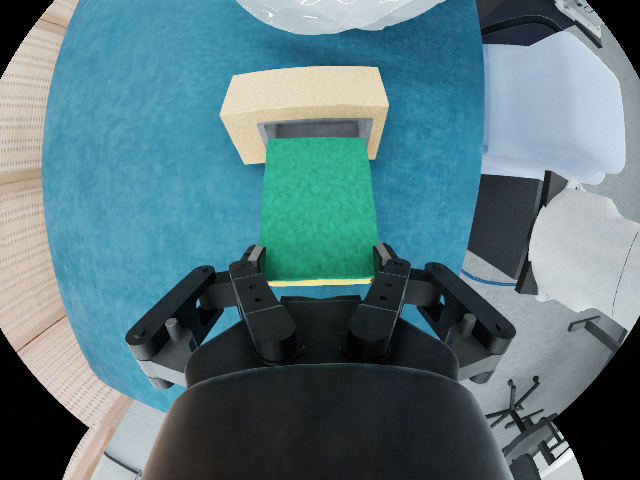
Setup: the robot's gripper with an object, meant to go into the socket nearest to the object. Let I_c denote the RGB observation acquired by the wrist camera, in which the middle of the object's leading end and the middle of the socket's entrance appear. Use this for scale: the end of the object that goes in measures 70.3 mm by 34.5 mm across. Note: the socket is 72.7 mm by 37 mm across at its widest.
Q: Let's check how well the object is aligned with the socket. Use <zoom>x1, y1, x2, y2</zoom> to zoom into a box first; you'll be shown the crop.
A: <zoom>180, 30, 460, 310</zoom>
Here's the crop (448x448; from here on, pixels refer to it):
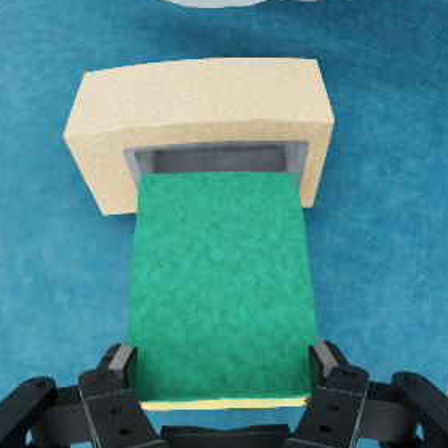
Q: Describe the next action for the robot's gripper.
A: Twist the object 3° counterclockwise, as seen from its back end. Shift the object 7.4 mm towards the camera. Then guide it straight in.
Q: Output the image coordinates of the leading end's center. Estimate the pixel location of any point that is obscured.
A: [217, 192]
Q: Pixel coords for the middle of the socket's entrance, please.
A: [217, 172]
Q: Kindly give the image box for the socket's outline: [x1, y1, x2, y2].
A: [132, 144, 299, 199]
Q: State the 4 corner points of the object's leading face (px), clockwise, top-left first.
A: [140, 171], [295, 170], [284, 212], [150, 214]
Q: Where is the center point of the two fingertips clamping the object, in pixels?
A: [222, 354]
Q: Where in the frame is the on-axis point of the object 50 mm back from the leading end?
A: [219, 286]
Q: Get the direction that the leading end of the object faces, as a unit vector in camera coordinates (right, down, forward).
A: [-0.02, -0.95, 0.31]
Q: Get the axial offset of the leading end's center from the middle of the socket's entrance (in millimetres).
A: 6.5 mm
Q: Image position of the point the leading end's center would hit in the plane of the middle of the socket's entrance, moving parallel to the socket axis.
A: [217, 181]
